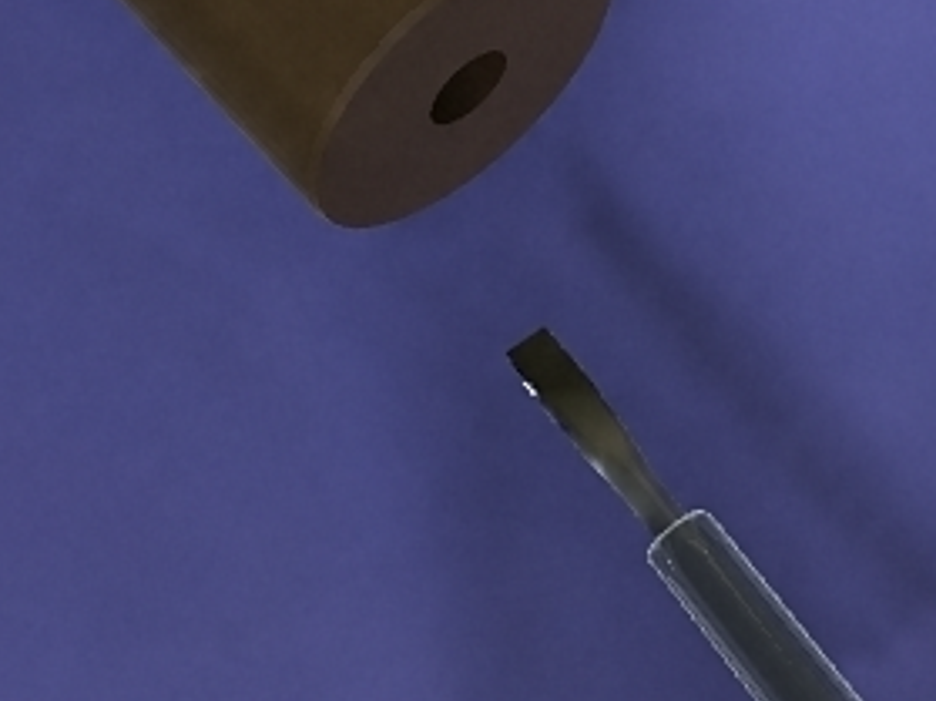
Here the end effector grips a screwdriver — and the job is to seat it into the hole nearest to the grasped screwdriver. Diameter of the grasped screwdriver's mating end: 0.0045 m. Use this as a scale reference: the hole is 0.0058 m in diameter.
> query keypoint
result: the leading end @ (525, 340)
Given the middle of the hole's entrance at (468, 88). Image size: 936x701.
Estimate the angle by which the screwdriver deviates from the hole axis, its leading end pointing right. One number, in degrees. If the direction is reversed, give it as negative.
5
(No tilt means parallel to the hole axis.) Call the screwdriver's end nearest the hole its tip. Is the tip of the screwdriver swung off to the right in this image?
Yes.
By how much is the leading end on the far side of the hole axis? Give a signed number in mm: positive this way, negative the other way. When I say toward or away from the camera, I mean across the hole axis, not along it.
2.6
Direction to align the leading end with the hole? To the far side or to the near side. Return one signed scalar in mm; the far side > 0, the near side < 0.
-2.6
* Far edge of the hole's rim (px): (481, 103)
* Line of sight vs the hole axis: 66°
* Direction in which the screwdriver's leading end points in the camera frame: [-0.61, -0.74, 0.27]
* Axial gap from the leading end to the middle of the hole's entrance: 12.7 mm
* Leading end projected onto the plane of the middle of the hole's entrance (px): (384, 191)
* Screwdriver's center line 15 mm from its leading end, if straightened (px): (699, 525)
